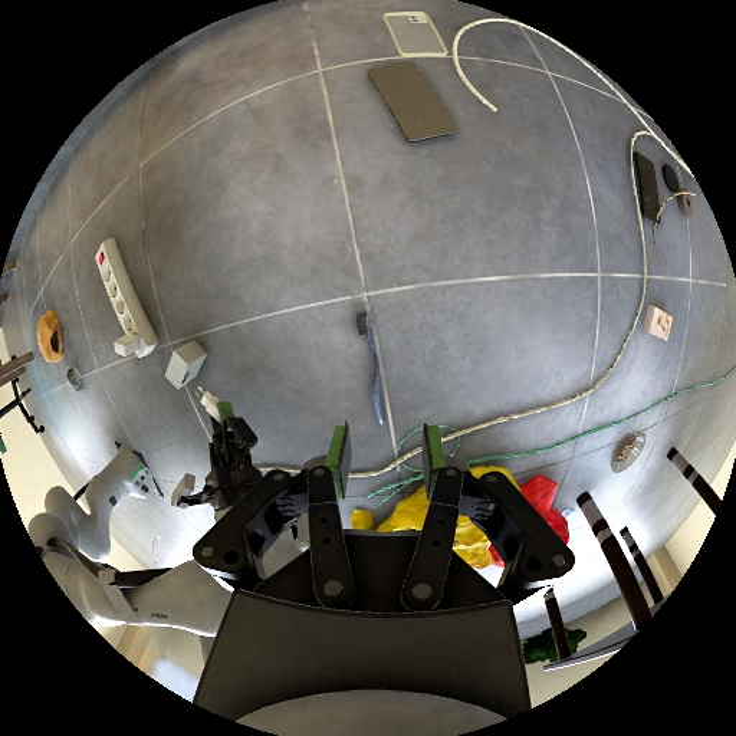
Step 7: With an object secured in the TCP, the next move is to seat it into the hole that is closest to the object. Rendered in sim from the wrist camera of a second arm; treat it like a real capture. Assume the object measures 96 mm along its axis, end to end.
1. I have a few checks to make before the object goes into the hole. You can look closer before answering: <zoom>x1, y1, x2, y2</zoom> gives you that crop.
<zoom>100, 300, 250, 450</zoom>
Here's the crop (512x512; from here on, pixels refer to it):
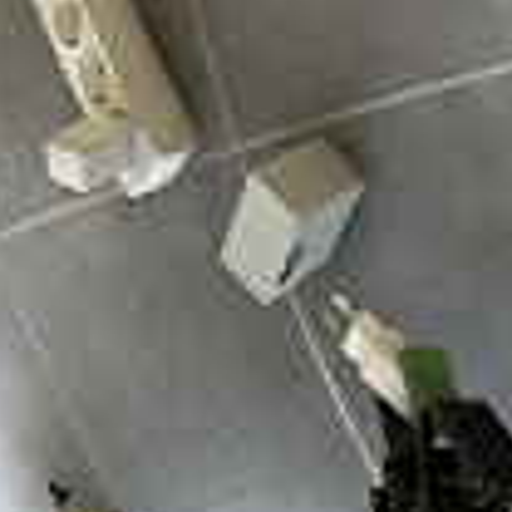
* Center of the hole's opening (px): [290, 265]
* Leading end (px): [330, 306]
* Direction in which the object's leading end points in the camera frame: [-0.72, -0.67, -0.20]
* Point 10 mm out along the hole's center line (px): [302, 278]

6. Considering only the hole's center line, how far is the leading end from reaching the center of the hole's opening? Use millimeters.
Can't tell exactly from this far: roughly 0 to 47 mm. A closer look would help.
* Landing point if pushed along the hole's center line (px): [287, 263]

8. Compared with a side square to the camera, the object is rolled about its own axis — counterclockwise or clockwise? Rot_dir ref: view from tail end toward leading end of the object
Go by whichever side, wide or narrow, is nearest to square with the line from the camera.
Clockwise

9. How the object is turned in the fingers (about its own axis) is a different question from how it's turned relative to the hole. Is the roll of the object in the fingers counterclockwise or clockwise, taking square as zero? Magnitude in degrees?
Can't tell exactly from this view: probably between 24° clockwise and 15° counterclockwise. A closer look or another angle would help.
